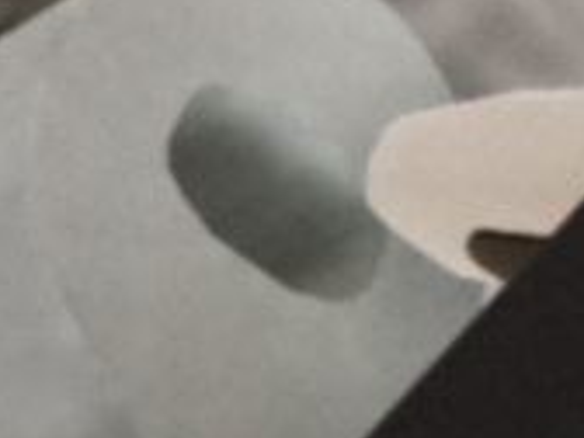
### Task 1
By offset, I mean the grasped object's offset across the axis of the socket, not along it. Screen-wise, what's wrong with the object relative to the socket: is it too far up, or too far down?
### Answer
It's too far down on the screen.
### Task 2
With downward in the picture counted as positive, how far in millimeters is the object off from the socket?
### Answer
+2.3 mm
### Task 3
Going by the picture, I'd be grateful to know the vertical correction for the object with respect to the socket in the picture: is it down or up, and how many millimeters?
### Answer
Up, 2.3 mm
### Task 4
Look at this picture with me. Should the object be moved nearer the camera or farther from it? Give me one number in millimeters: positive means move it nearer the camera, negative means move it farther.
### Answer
+1.0 mm
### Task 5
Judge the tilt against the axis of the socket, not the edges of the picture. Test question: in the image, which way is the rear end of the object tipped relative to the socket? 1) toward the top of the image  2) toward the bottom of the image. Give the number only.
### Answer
2
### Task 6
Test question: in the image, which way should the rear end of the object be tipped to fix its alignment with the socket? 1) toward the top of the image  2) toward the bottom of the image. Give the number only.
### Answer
1
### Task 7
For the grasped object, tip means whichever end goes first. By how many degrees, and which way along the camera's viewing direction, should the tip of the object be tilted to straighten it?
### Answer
5° toward the camera
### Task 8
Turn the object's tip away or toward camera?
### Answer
toward
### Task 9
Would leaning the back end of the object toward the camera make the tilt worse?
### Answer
Yes
